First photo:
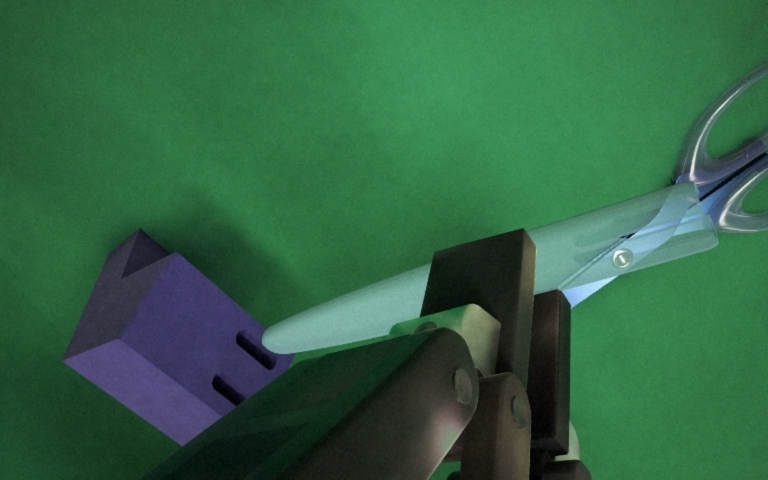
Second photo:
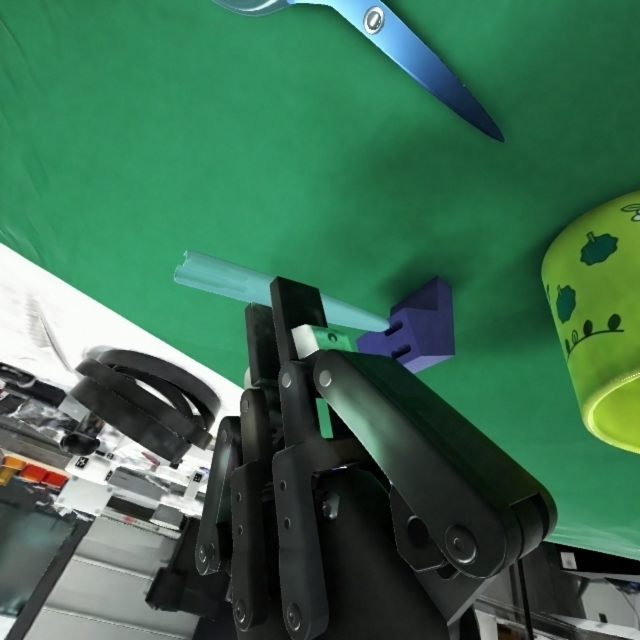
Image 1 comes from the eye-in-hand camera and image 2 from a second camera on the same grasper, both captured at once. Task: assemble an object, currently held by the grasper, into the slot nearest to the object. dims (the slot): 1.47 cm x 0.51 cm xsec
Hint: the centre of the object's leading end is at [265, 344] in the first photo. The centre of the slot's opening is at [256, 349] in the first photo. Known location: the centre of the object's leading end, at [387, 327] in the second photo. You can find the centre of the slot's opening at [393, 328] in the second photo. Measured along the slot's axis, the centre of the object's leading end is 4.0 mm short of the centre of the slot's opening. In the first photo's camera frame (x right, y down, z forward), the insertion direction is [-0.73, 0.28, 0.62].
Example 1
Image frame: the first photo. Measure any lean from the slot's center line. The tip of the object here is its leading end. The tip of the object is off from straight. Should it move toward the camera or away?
away

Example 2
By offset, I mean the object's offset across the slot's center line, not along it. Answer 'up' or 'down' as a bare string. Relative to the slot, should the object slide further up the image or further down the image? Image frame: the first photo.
down

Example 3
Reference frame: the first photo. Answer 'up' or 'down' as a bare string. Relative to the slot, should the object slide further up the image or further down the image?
down

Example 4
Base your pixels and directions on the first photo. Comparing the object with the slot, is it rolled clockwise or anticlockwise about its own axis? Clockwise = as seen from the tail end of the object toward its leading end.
anticlockwise

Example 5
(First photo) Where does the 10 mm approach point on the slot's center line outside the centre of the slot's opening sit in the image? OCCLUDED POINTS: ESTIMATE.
[279, 342]

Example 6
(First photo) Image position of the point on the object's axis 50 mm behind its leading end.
[422, 297]

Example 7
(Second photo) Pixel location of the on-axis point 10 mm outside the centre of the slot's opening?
[380, 327]

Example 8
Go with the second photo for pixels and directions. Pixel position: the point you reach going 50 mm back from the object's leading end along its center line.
[318, 306]

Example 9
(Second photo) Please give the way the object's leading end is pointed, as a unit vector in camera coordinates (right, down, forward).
[0.78, 0.21, 0.59]

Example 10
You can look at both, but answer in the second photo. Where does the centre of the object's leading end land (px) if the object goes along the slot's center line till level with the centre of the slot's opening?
[392, 327]

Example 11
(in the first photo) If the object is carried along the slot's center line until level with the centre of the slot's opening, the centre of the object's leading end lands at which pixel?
[256, 346]
